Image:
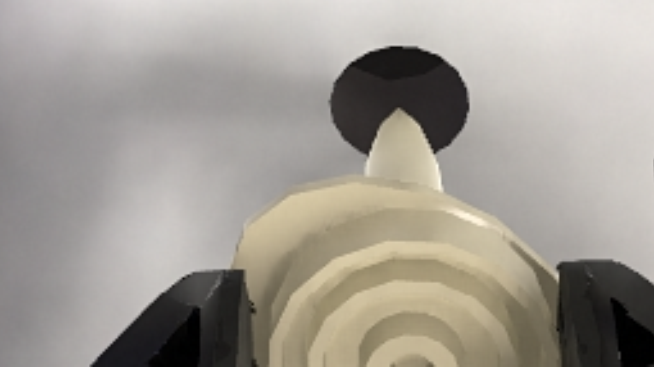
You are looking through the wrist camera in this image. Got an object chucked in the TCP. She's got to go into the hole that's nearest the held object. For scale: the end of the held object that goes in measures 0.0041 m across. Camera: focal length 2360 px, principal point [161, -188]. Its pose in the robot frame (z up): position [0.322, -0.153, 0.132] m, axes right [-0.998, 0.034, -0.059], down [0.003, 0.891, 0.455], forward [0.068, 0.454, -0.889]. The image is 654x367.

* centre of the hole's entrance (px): [399, 104]
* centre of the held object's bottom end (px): [398, 107]
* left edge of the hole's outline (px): [329, 107]
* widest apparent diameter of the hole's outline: 139 px
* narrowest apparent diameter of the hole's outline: 115 px
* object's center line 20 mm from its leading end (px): [405, 231]
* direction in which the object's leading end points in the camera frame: [0.08, -0.28, 0.96]
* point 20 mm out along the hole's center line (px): [408, 275]
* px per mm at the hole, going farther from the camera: 11.3
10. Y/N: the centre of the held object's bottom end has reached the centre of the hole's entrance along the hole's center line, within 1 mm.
yes
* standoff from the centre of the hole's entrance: 0 mm
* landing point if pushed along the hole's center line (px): [398, 104]
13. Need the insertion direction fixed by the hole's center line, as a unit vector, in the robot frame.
[0.00, 0.00, -1.00]
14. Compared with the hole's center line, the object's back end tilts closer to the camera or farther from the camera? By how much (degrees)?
11 deg closer
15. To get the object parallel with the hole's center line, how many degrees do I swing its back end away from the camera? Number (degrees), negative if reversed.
11
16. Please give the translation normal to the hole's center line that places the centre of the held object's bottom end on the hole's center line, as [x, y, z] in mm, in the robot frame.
[-0.1, 0.0, 0.0]
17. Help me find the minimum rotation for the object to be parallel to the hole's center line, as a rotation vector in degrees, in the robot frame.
[-11, -1, 0]
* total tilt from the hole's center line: 11 deg
